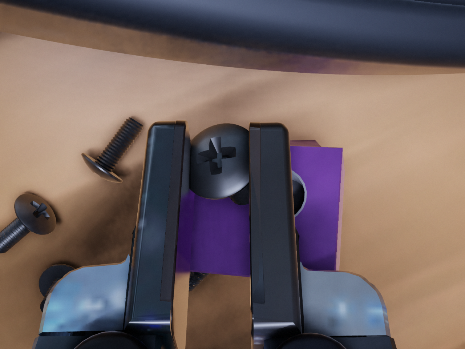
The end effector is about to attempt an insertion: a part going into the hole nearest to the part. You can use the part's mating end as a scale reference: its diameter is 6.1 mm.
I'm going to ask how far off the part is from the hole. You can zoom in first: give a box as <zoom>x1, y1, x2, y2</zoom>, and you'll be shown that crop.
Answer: <zoom>150, 100, 340, 290</zoom>
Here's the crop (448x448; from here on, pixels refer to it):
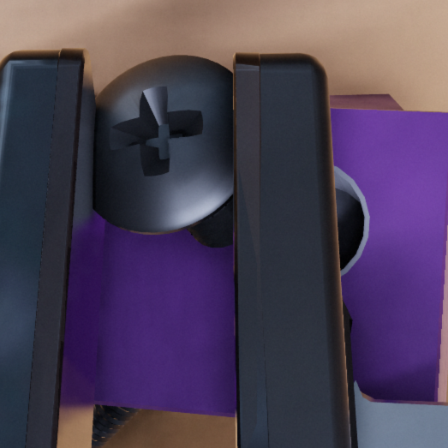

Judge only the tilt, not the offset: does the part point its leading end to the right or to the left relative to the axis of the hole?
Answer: right

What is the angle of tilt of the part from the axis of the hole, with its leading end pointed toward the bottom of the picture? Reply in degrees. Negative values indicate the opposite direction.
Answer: 13.4

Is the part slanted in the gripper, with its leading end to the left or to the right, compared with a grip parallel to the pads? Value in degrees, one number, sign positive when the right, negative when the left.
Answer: 16.6

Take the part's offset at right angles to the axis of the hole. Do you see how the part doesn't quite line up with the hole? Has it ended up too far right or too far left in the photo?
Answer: It's ended up too far left.

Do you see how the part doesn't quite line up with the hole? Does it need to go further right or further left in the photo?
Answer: It needs to go further right.
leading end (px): [225, 219]
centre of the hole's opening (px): [303, 223]
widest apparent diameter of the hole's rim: 121 px
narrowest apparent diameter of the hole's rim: 117 px
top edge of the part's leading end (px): [227, 186]
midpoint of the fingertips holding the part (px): [166, 126]
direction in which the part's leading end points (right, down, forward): [0.31, 0.40, 0.86]

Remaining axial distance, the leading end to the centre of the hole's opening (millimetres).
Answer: Hard to tell from nearly end-on: probably 0 to 10 mm. A side view would settle it.
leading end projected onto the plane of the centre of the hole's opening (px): [233, 226]
